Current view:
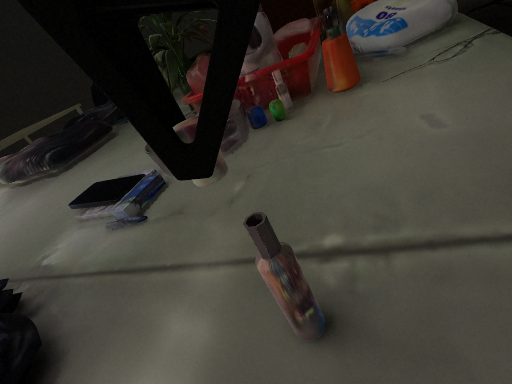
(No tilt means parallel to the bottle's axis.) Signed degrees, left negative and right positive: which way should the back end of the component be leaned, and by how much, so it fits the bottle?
-3°

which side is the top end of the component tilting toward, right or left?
right

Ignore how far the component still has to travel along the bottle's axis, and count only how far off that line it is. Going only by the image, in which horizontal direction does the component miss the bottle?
Leftward

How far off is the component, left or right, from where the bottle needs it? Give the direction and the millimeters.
7.9 mm left

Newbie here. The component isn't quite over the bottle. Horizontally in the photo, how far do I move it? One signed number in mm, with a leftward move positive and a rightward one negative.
-7.9 mm
